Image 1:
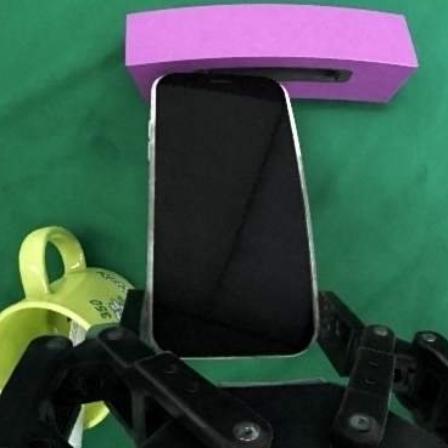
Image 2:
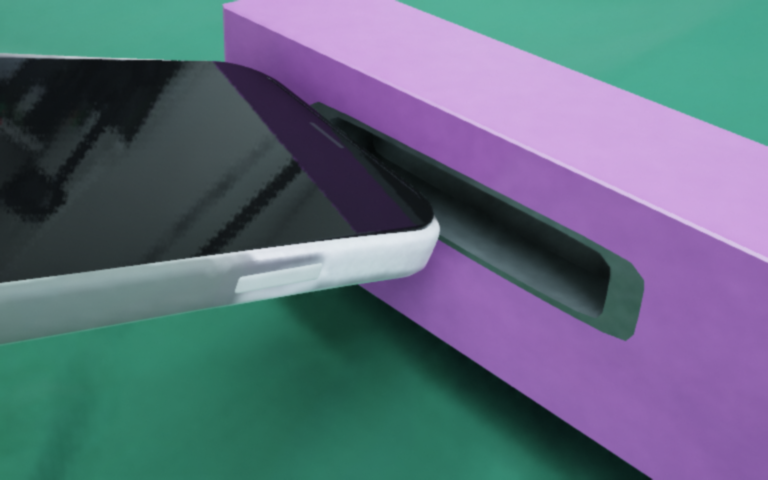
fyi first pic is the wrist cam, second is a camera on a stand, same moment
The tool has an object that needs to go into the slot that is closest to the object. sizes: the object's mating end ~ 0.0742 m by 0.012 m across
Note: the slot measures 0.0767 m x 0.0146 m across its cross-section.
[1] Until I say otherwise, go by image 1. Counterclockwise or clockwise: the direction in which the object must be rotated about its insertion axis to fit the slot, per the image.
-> counterclockwise

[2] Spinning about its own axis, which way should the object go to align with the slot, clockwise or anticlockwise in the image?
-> It should go anticlockwise.

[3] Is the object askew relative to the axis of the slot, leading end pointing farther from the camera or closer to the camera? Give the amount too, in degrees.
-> Farther, 15°

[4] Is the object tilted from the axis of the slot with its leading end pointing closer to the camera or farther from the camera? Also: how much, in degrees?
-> Farther, 15°

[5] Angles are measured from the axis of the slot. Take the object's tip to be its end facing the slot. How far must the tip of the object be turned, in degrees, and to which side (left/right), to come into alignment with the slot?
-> 2 degrees, right

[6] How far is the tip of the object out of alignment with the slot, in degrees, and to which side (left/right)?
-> 2 degrees, left

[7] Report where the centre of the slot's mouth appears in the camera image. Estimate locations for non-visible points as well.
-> [273, 74]

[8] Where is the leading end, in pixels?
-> [219, 78]

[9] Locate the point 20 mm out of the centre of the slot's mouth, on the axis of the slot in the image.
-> [277, 105]

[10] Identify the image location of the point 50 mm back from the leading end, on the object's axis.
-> [225, 151]

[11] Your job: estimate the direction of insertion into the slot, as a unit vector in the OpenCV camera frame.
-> [-0.02, -1.00, -0.02]

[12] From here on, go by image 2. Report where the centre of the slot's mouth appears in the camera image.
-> [451, 208]

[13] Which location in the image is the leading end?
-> [344, 158]

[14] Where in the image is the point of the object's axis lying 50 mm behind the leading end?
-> [144, 169]

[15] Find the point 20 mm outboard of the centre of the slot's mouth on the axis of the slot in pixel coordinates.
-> [376, 240]

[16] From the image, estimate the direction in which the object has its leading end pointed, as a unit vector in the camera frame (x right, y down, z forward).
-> [0.70, -0.09, 0.71]

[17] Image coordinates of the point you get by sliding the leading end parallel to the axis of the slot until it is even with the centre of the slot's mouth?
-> [350, 156]

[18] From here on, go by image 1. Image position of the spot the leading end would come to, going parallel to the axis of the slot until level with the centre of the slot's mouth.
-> [219, 75]

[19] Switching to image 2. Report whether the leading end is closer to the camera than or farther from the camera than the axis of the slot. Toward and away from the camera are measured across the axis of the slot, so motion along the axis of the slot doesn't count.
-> Farther

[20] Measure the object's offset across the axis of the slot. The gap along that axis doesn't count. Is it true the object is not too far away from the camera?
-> No

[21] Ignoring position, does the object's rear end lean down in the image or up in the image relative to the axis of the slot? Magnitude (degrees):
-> Up, 11°

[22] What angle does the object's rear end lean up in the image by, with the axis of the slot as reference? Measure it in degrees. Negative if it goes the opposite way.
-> +11
